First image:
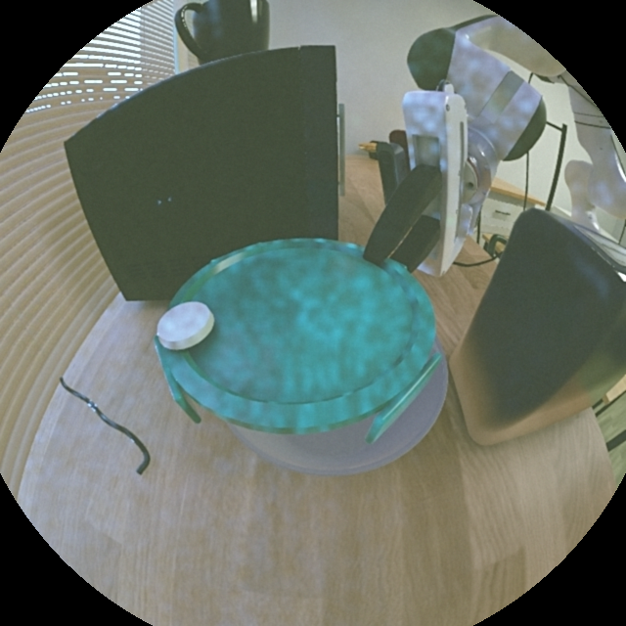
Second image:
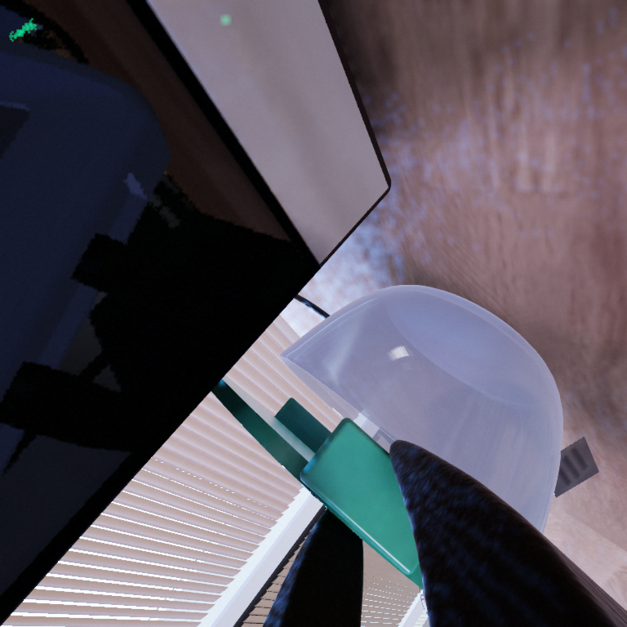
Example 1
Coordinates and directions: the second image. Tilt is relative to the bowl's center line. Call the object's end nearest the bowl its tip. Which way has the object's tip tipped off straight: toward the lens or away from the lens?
Away from the lens, by 3°.
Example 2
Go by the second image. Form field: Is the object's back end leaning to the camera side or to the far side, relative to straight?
The back end leans 3° to the camera side.
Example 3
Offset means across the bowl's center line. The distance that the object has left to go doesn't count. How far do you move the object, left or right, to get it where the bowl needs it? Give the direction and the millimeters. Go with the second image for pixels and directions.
21.6 mm right
